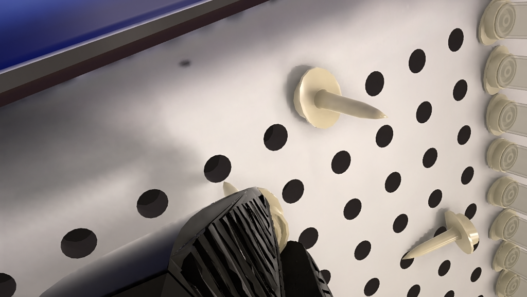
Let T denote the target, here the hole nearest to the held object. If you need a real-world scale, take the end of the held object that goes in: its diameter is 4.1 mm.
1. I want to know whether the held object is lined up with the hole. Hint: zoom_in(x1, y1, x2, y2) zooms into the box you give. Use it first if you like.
zoom_in(170, 120, 270, 220)
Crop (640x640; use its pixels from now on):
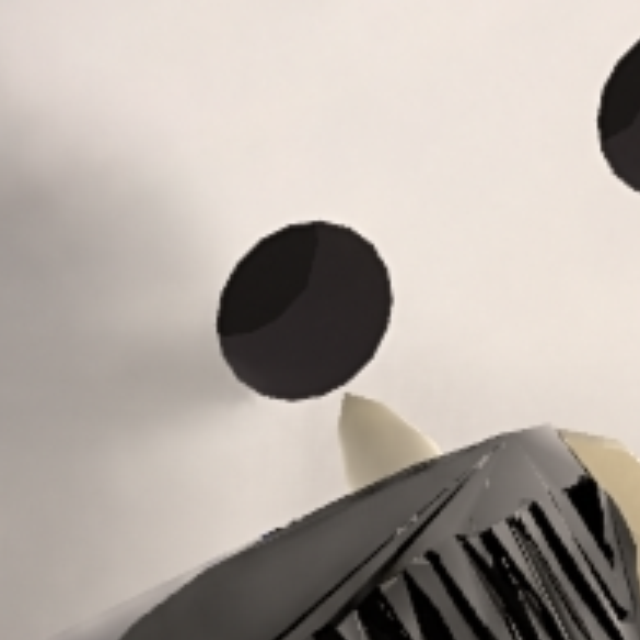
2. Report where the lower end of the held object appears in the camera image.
(344,392)
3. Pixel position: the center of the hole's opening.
(306,311)
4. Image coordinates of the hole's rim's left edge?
(216,327)
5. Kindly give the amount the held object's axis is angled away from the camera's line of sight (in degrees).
27
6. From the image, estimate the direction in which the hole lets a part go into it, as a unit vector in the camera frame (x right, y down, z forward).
[-0.47, -0.27, 0.84]
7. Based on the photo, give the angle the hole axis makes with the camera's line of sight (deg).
29
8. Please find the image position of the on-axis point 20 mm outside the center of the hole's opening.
(462,443)
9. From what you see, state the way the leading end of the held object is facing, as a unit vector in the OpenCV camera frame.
[-0.32, -0.31, 0.90]
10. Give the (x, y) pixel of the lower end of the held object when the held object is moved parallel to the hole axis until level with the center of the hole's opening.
(317,368)
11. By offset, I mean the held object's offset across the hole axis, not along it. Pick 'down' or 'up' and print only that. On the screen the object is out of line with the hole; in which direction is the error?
down
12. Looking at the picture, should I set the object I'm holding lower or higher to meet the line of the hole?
higher
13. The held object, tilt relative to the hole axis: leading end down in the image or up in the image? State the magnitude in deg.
1° up
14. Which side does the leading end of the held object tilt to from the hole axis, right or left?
Right
